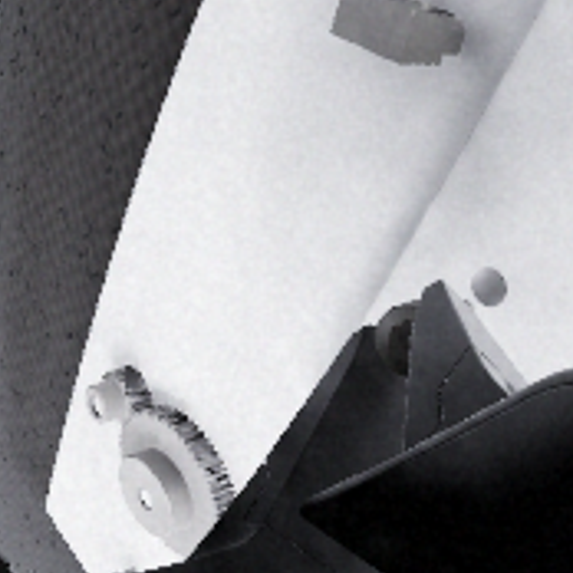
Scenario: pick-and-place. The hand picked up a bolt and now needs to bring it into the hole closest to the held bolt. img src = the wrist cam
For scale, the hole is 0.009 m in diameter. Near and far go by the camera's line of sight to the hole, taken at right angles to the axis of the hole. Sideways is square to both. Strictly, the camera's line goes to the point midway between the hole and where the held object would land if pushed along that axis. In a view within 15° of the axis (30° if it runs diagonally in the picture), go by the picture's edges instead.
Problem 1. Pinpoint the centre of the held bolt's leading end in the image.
(458, 316)
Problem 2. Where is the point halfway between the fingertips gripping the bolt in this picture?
(412, 328)
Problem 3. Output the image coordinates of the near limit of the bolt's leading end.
(476, 308)
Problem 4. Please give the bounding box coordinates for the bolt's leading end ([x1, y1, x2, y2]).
[439, 297, 478, 336]
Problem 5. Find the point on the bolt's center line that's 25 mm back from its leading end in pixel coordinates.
(414, 338)
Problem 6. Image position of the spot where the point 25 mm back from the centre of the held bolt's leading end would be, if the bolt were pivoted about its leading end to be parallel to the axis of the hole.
(383, 351)
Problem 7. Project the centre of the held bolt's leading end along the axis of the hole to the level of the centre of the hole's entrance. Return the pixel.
(494, 300)
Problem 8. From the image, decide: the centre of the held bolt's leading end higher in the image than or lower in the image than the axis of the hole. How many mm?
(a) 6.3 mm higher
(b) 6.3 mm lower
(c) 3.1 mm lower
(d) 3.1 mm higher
c
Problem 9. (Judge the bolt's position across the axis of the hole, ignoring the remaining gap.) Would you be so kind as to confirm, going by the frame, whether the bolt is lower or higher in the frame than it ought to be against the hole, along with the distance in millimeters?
Lower, 3.1 mm
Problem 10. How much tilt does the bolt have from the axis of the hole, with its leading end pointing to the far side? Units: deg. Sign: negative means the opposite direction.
16.1
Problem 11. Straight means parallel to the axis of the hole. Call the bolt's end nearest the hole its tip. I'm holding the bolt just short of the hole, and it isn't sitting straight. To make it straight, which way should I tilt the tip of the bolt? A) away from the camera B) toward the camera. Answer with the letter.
B
